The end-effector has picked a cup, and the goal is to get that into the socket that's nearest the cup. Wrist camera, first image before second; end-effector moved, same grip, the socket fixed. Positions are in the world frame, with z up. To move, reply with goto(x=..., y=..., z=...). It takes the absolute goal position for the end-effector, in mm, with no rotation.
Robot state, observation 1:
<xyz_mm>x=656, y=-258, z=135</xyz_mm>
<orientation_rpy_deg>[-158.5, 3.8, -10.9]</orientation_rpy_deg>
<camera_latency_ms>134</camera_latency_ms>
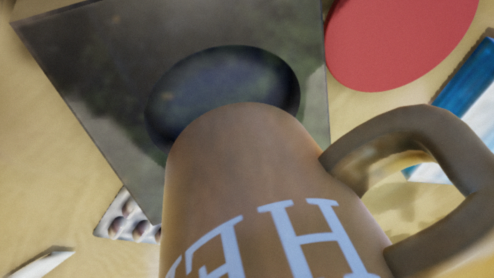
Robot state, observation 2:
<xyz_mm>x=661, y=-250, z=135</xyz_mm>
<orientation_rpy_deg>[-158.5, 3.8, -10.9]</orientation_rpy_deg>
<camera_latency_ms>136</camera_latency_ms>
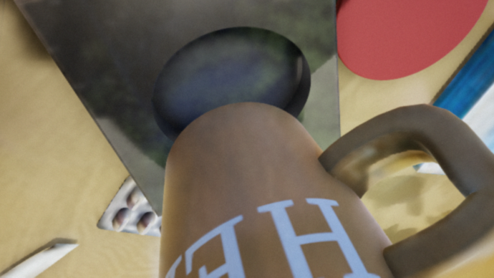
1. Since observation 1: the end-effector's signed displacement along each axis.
x=5, y=8, z=0
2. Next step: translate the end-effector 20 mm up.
goto(x=661, y=-250, z=155)
